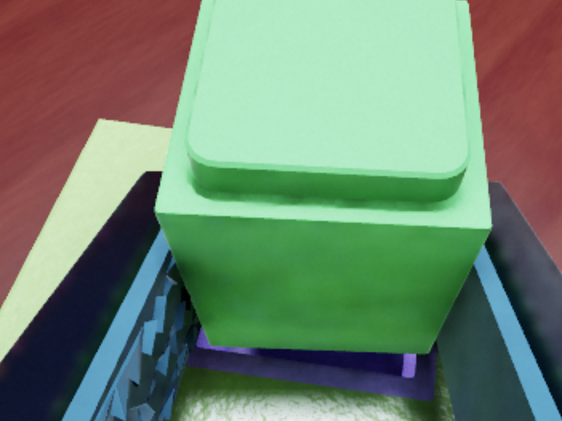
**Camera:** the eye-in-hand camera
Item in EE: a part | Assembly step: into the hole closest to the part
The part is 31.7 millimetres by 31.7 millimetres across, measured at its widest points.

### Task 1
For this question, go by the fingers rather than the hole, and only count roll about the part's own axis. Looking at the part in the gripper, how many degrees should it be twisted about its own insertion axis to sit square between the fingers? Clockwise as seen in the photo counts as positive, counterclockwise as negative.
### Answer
-1.5°
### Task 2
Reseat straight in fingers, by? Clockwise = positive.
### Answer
-1.5°
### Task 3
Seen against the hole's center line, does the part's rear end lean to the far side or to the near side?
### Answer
near side
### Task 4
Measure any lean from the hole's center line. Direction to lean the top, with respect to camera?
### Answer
Away from the camera.
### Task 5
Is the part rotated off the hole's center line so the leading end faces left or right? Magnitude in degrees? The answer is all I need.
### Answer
left, 0.6°
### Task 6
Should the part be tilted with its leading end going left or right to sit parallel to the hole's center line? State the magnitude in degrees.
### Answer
right, 0.6°
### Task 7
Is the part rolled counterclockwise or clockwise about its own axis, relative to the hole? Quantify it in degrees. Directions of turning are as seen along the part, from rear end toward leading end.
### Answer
counterclockwise, 6.5°
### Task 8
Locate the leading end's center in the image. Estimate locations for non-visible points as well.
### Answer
(325, 251)
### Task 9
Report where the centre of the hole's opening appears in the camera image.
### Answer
(322, 265)
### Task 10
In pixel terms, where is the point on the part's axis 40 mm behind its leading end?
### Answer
(333, 81)
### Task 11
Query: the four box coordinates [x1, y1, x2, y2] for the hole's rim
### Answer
[195, 173, 428, 378]
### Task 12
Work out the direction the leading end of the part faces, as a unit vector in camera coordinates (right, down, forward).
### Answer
[-0.07, 0.54, 0.84]
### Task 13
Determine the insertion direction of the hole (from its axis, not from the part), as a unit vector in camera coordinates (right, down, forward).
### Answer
[-0.06, 0.60, 0.80]
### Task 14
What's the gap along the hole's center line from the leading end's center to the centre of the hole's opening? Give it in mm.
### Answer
4 mm
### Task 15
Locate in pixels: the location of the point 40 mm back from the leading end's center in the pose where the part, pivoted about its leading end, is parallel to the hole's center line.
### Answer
(329, 61)
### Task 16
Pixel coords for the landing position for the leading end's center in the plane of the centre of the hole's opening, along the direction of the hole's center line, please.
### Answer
(325, 262)
